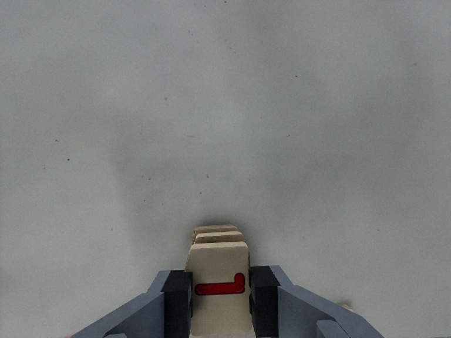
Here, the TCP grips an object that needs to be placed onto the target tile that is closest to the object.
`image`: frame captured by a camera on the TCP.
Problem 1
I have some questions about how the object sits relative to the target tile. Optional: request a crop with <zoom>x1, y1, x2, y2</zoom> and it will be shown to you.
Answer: <zoom>130, 188, 280, 338</zoom>
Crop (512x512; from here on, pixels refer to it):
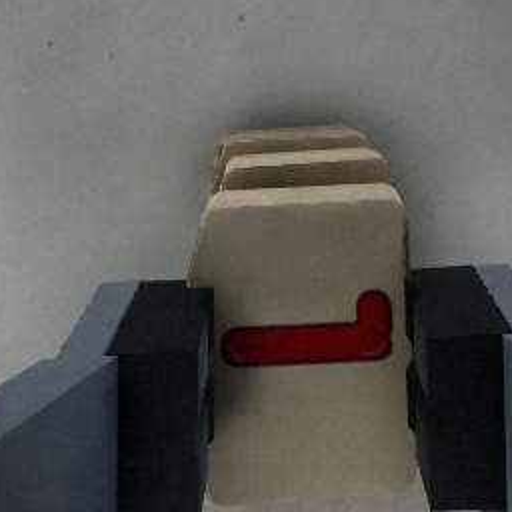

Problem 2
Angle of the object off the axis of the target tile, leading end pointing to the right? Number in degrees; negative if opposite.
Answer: 5

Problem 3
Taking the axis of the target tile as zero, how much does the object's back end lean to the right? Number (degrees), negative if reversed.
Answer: -5

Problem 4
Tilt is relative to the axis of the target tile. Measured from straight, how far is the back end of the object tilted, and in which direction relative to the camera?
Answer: 3°, away from the camera

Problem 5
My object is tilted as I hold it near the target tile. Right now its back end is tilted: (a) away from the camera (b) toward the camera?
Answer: a

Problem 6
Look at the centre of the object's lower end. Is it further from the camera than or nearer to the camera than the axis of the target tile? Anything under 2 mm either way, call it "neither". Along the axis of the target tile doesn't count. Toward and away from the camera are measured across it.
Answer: neither

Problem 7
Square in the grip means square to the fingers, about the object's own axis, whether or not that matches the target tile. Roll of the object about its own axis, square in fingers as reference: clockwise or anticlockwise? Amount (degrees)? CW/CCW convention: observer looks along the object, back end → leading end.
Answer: Anticlockwise, 1 deg
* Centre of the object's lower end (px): (300, 322)
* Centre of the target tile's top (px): (307, 286)
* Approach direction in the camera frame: [-0.13, 0.12, 0.98]
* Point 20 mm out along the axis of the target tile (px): (324, 368)
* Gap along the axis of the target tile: 8.7 mm
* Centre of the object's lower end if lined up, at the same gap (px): (313, 317)
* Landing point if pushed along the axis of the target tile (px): (295, 291)
